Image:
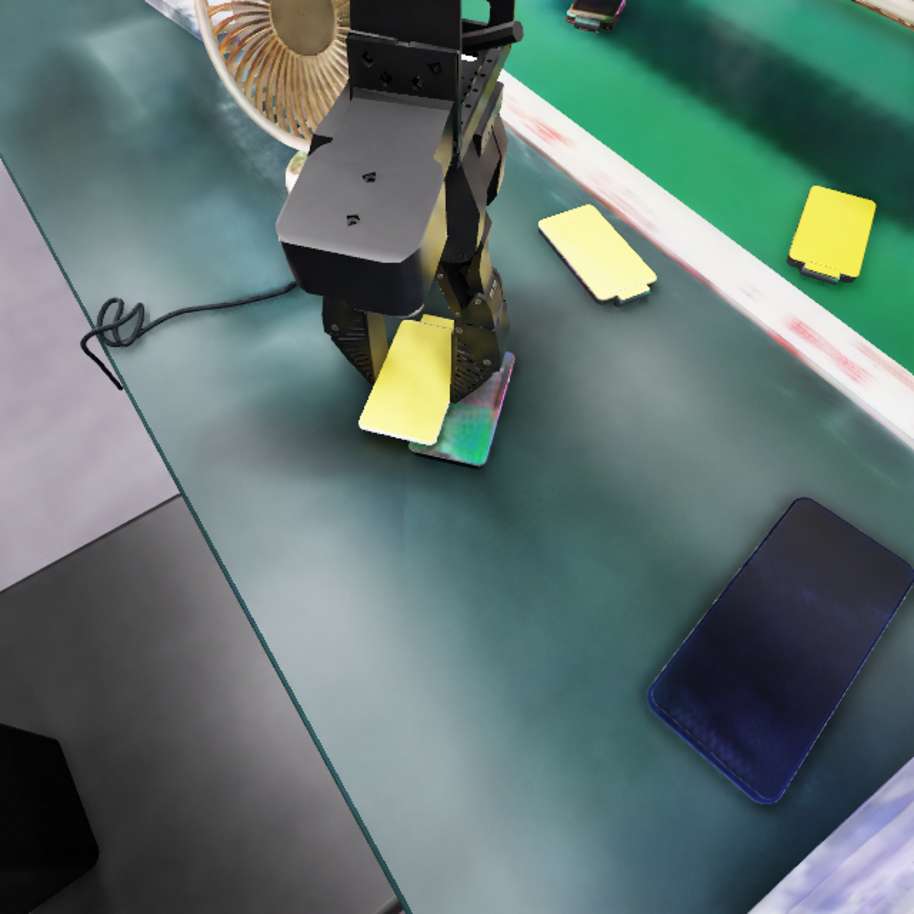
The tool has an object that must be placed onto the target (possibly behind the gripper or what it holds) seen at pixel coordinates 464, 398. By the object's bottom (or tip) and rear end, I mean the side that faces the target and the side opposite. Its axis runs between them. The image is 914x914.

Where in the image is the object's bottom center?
(417,379)

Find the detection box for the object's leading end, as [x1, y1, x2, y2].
[356, 319, 473, 447]

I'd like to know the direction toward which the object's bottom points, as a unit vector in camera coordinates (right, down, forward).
[-0.03, 0.52, 0.85]

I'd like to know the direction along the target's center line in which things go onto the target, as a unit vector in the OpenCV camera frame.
[0.00, 0.52, 0.85]

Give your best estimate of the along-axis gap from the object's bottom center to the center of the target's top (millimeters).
6 mm

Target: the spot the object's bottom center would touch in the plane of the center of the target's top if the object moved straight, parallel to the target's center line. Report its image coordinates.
(418,384)

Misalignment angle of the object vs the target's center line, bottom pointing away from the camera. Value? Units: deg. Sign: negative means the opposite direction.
0

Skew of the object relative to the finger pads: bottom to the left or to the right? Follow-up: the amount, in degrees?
Hard to tell from this view: probably between 40° left and 39° right. I'd look again from closer, or from another side.

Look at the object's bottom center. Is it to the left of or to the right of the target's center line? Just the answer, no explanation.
Left

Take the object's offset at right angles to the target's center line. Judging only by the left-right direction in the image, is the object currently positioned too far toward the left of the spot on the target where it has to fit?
Yes

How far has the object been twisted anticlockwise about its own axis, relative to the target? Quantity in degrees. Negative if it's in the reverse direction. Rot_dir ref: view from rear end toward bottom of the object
0

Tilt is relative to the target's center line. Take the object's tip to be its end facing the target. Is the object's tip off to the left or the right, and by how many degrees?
The left, 2°

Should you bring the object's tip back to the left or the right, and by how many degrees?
The right, 2°

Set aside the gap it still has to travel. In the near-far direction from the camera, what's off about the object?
It's too far from the camera.

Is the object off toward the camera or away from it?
away

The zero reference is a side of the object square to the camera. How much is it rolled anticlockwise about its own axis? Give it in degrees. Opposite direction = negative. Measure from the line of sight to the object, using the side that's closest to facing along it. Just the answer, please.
-19
